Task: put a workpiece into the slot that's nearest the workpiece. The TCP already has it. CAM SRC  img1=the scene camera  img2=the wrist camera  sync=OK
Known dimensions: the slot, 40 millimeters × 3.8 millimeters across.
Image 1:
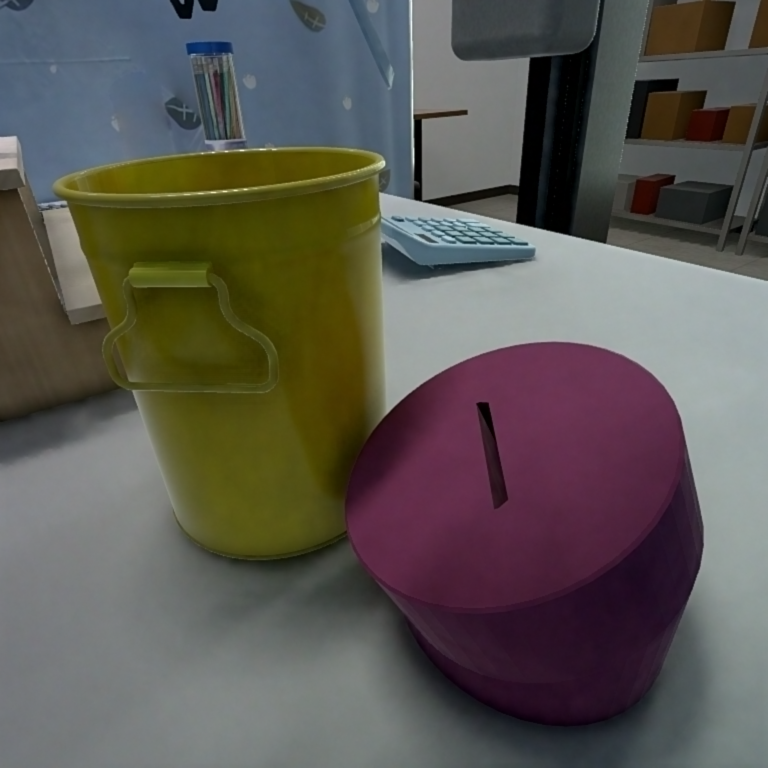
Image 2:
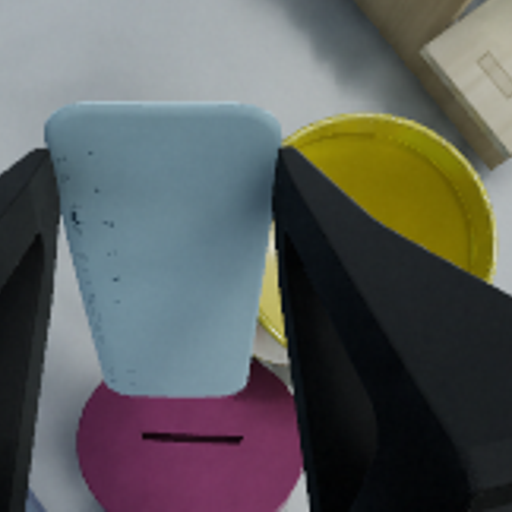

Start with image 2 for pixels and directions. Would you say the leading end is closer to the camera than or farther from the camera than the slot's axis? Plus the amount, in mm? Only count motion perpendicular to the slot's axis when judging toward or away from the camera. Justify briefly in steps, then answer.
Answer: Image 2: leading end at [176, 395], slot at [191, 438]
Image 1: leading end at [392, 81], slot at [490, 448]
Let g be the gap along the axis, d the offset away from image 2's camera, and s the offset to the right in image 2
s ≈ -3.4 mm
In image 2 it looks 13.2 mm out along the axis: 0.3 g + 0.95 d + 0.02 s = 13.2
In image 1 it looks 61.3 mm out along the axis: 0.73 g + 0.03 d + 0.68 s = 61.3
Solving: g = 87.7 mm, d = -13.7 mm
Final answer: 13.7 mm closer
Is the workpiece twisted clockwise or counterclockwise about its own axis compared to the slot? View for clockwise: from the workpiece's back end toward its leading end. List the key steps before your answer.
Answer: Across its leading end, its midline runs from [121, 394] to [231, 395]
Matched to the slot, that would run from [121, 391] to [231, 398]
So it's rolled about 4° counterclockwise
Final answer: Counterclockwise
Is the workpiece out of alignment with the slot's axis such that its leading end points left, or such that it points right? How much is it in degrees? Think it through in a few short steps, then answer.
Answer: Leading end at [176, 395]
50 mm back along its center line: [171, 320]
If it were straight, that would be at [167, 320]
The difference has a component of 4.6 px right
At about 4.52 px/mm, that's 4.6 / 4.52 = 1.0 mm
Its back end leans asin(1.0 / 50) = 1° that way, so its leading end points left
Final answer: 1 deg left
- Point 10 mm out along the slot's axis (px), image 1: [477, 422]
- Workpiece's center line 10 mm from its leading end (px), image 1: [364, 16]
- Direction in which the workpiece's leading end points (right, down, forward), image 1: [0.45, 0.74, 0.50]
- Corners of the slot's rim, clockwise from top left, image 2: [140, 431], [242, 436], [242, 444], [139, 439]
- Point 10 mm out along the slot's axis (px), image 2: [190, 431]
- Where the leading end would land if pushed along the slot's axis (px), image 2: [185, 469]
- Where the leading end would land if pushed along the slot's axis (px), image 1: [542, 435]
